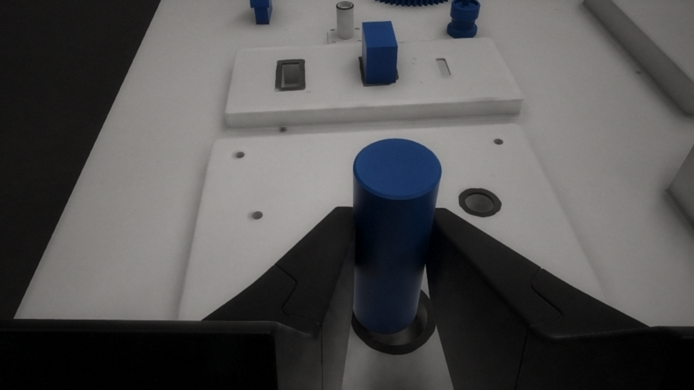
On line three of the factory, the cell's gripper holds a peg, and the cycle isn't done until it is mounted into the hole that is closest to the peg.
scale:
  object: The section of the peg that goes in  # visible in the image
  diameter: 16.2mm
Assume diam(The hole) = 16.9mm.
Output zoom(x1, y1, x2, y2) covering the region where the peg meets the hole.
zoom(200, 50, 540, 390)
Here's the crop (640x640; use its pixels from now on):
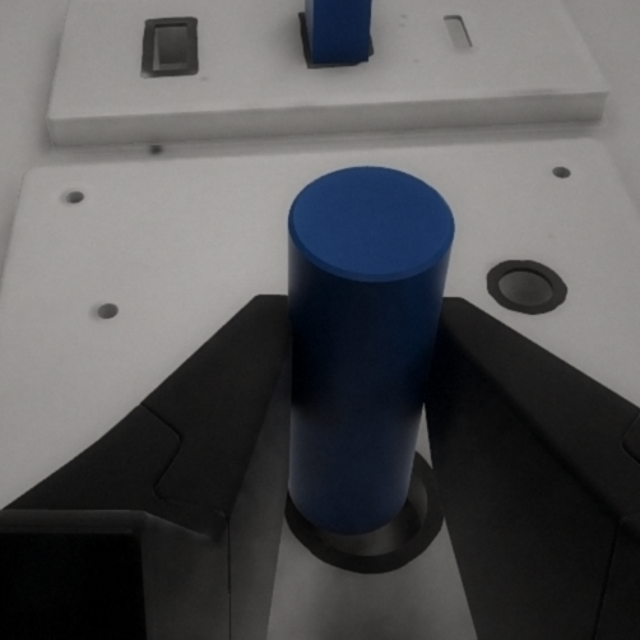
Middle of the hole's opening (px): (363, 498)
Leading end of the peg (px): (347, 482)
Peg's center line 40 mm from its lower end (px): (364, 283)
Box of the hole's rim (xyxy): [300, 445, 426, 555]
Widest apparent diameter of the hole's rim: 128 px
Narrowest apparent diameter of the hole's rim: 109 px
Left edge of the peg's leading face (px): (288, 476)
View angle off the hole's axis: 32.3 degrees
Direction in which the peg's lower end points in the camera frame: [0.01, 0.68, 0.73]
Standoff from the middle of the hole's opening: 2 mm
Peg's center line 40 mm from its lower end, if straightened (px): (360, 270)
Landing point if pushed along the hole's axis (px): (347, 489)
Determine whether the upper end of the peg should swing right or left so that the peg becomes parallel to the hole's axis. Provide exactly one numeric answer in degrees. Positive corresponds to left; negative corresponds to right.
0.7
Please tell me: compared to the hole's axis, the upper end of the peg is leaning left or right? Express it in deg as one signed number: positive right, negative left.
0.7
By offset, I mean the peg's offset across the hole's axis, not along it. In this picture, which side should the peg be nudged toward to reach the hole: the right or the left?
It should be nudged toward the right.
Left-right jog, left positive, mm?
-2 mm
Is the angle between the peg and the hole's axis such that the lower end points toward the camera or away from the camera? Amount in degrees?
Away, 2.5 degrees
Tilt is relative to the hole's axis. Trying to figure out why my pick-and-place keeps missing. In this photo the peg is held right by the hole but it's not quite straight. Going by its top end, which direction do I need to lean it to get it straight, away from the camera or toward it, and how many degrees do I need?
Away from the camera, 2.5°
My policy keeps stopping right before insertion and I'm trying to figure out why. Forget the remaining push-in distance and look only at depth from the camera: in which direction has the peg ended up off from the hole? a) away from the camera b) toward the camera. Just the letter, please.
a
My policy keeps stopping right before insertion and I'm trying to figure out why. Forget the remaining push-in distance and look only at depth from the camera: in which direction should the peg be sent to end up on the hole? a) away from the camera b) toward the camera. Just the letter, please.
b
